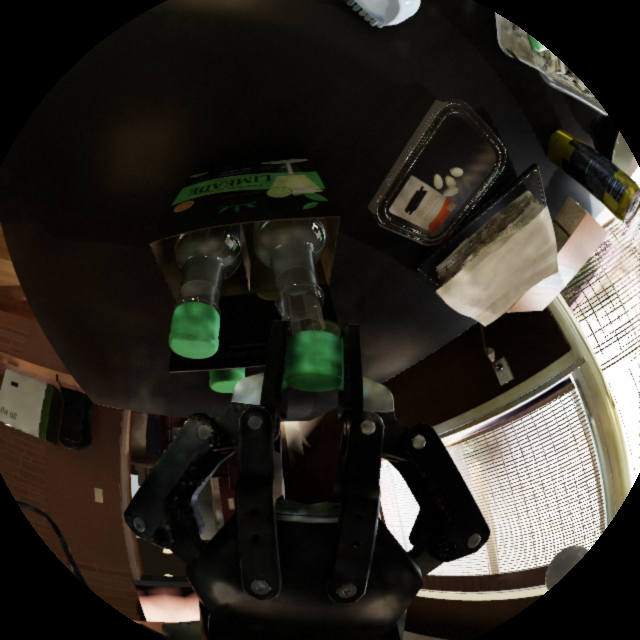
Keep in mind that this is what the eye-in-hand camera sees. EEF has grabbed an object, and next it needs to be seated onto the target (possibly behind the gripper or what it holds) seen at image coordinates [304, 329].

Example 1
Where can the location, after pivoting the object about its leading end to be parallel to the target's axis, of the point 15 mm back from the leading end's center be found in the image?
(321, 375)
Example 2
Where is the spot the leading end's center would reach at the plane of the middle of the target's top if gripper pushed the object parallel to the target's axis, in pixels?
(311, 326)
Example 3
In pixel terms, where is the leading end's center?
(315, 344)
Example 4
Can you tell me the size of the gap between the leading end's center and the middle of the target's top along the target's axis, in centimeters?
0.98 cm
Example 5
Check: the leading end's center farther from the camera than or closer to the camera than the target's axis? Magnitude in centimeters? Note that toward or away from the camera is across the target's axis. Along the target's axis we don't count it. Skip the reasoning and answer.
Closer, 0.13 cm
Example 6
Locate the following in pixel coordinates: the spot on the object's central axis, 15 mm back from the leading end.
(313, 375)
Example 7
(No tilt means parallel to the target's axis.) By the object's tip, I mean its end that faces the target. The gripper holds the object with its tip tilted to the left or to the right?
The tip is tilted to the right.
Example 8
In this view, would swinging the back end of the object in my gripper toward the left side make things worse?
Yes
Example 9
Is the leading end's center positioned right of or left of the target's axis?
Right
